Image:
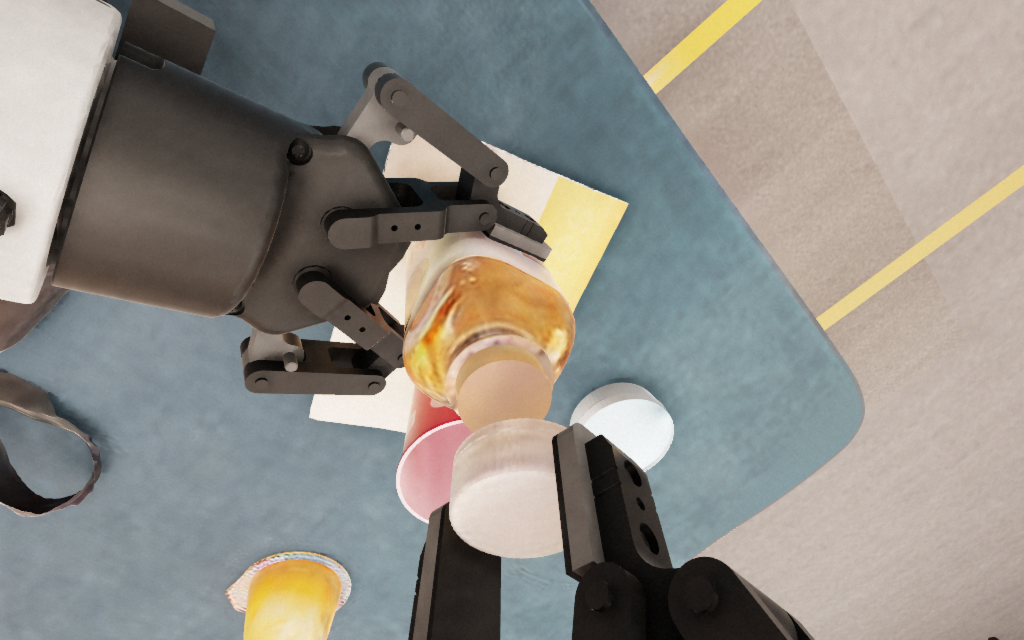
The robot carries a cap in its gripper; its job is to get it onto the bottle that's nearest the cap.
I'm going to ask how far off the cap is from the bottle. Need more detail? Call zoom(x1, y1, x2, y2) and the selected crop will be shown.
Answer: zoom(410, 300, 650, 540)
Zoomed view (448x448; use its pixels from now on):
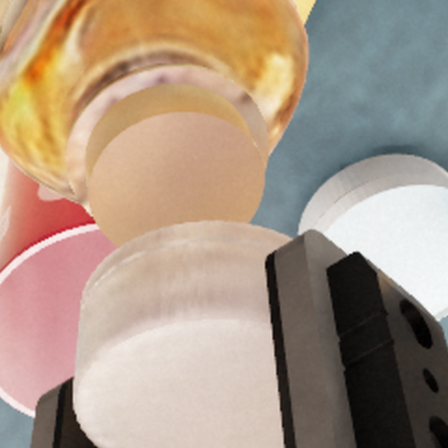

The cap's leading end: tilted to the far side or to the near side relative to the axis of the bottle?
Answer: Near side

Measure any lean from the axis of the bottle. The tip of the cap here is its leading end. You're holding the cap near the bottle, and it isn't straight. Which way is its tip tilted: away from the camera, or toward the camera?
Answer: toward

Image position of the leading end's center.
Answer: [209, 309]

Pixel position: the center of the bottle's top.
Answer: [178, 189]

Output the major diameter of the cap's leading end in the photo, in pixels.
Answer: 258 px

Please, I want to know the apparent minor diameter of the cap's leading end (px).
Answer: 166 px

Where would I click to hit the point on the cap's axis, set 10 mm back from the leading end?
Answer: [212, 366]

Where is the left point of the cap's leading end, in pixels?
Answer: [84, 325]

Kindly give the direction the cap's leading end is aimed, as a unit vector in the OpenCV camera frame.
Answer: [-0.02, -0.59, 0.81]

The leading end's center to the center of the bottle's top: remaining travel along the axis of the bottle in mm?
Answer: 30 mm

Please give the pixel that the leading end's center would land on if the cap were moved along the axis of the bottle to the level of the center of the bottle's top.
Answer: [179, 189]

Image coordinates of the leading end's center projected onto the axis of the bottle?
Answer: [209, 309]

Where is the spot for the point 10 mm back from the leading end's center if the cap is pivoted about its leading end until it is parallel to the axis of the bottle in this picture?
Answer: [222, 358]
